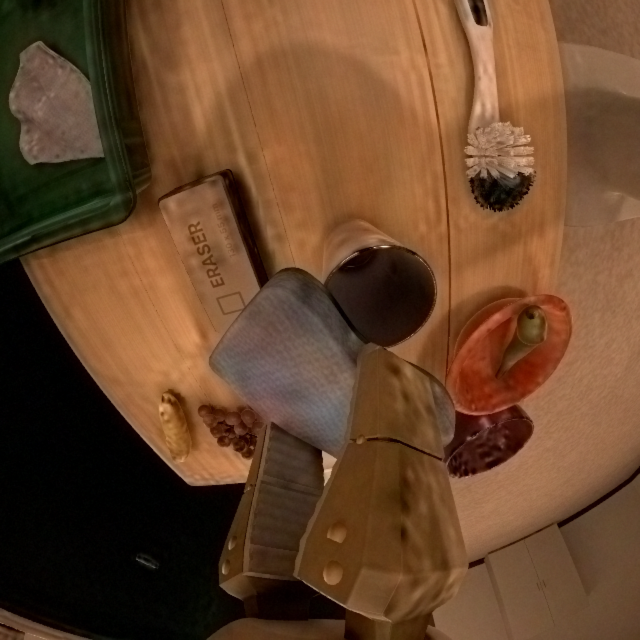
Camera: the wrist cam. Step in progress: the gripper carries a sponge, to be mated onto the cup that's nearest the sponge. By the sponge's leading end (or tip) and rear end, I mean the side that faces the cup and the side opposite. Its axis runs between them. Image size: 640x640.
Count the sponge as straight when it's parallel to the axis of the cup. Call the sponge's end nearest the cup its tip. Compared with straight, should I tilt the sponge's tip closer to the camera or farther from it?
Closer to the camera.

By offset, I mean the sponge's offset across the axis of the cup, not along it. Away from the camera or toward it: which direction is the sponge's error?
Away from the camera.

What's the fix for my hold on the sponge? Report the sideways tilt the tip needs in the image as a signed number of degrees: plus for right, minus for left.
-17.8°

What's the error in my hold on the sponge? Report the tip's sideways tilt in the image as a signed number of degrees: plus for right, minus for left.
17.8°

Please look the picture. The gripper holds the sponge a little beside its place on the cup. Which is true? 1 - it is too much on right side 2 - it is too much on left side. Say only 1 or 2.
2
